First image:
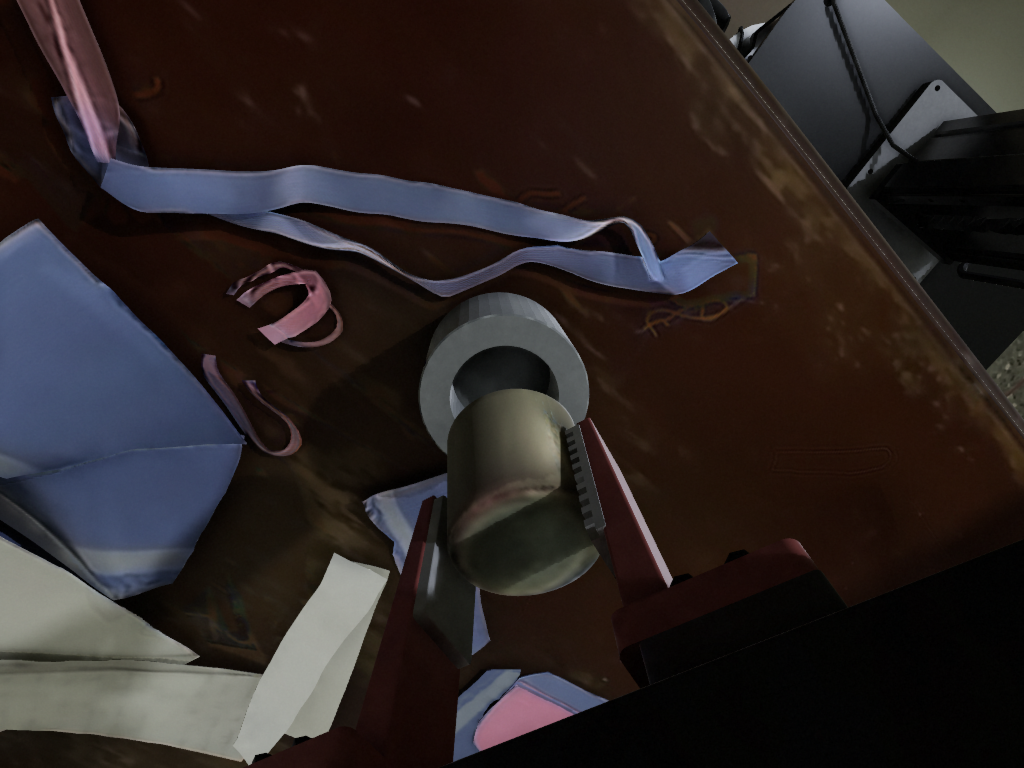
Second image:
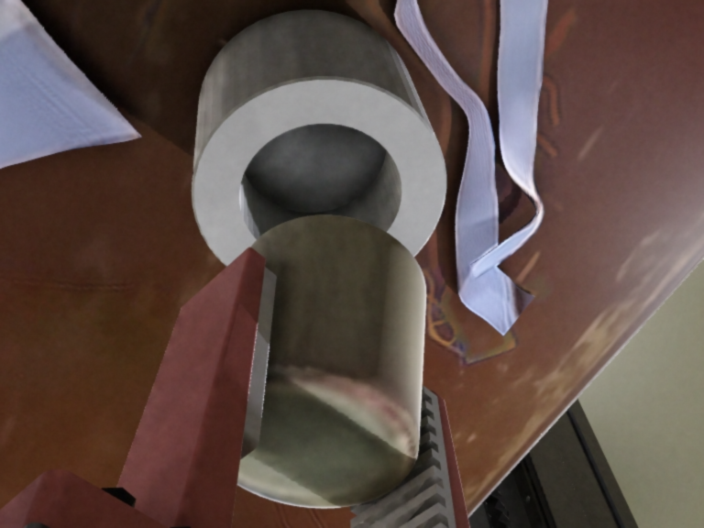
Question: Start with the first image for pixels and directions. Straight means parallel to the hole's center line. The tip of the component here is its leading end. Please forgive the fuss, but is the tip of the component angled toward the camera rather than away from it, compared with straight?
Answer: Yes
